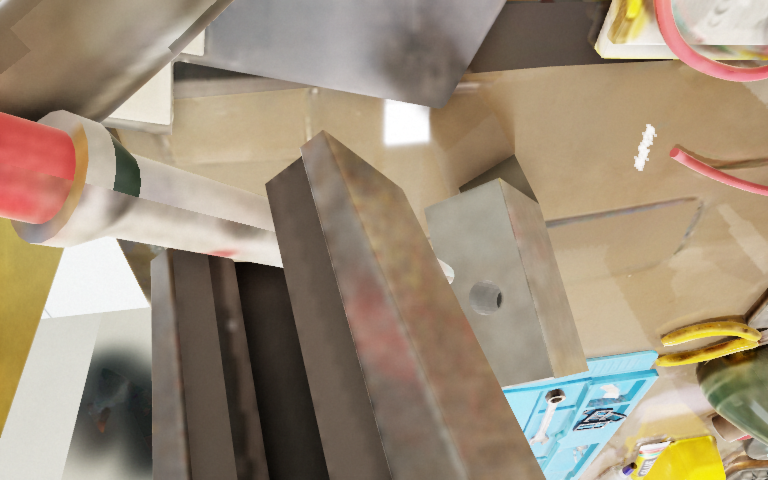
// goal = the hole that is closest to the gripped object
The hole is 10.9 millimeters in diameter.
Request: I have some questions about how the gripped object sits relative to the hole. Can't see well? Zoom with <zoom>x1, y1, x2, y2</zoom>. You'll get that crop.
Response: <zoom>410, 230, 520, 340</zoom>
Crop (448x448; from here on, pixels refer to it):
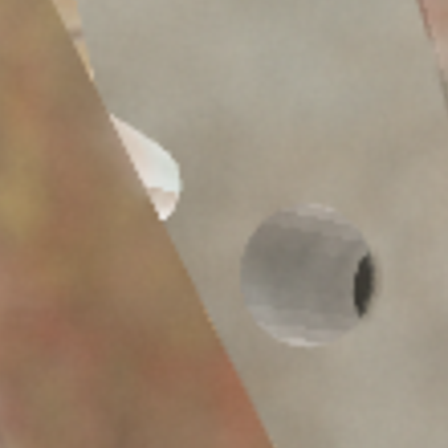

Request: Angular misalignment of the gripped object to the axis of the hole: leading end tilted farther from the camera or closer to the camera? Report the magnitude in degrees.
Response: 4° farther

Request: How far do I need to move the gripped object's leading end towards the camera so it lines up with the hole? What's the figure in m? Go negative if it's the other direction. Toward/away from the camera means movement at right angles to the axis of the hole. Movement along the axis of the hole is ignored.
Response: 0.0013

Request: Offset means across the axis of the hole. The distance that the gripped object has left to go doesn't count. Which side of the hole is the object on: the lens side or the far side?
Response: the far side

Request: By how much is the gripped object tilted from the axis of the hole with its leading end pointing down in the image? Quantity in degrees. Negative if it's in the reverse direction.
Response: 1
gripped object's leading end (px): (138,185)
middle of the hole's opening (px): (306,274)
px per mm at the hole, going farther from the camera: 12.2
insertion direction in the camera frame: [0.55, 0.15, 0.82]
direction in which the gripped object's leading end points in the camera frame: [0.48, 0.15, 0.86]
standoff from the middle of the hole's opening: 0.0276 m
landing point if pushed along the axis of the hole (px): (299,219)
